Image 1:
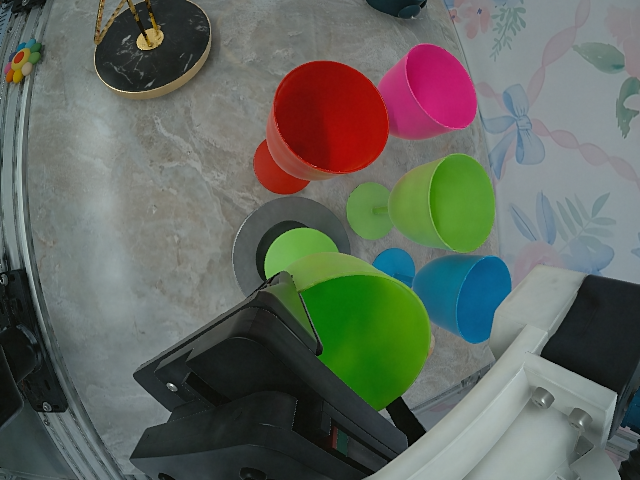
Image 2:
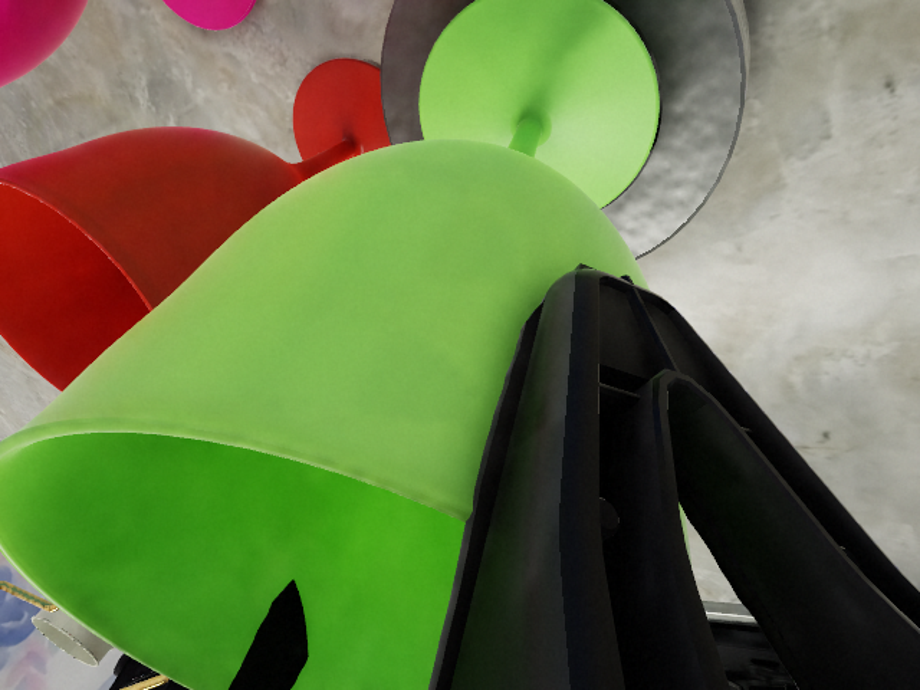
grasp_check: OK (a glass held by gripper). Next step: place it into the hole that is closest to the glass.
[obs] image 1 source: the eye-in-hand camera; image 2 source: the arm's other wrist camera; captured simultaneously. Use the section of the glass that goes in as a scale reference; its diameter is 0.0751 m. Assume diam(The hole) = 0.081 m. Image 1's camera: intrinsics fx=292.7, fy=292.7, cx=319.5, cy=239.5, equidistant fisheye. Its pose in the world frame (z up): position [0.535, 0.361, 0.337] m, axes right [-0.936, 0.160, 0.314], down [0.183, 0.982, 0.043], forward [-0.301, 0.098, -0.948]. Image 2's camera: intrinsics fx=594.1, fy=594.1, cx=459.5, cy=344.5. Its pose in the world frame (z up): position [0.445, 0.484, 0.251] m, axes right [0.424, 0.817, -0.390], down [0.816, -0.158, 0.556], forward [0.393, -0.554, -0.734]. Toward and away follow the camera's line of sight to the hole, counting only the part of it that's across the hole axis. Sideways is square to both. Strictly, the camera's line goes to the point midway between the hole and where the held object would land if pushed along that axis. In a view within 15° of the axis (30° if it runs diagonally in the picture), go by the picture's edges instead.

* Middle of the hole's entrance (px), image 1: (294, 258)
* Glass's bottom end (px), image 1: (303, 266)
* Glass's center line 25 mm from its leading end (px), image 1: (306, 273)
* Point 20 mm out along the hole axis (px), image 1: (299, 260)
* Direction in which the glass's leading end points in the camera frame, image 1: [-0.18, -0.17, 0.97]
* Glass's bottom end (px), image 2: (534, 118)
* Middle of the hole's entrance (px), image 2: (541, 113)
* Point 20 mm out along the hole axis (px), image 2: (523, 130)
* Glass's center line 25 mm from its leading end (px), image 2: (521, 151)
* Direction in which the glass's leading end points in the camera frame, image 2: [0.24, -0.66, 0.72]
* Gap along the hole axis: 22.4 mm
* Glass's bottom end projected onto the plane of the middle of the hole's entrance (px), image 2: (553, 100)
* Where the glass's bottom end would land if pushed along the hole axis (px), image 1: (297, 263)
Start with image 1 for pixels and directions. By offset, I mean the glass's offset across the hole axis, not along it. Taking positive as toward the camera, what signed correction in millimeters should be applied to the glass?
+5.5 mm
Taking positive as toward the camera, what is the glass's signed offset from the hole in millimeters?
-5.5 mm
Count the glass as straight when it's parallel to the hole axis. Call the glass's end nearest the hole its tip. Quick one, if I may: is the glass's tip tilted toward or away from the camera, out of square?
Away
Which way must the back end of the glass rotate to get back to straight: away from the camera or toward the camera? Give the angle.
Away from the camera, 4°
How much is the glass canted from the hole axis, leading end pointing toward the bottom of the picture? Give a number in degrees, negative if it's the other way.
-10
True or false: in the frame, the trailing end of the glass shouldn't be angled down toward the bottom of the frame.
True
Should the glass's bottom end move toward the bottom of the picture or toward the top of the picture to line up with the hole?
Up
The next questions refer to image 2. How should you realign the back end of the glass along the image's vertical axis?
Tilt it up
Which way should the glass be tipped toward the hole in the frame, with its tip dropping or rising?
dropping
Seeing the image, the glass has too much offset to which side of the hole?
The right
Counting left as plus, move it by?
3.8 mm
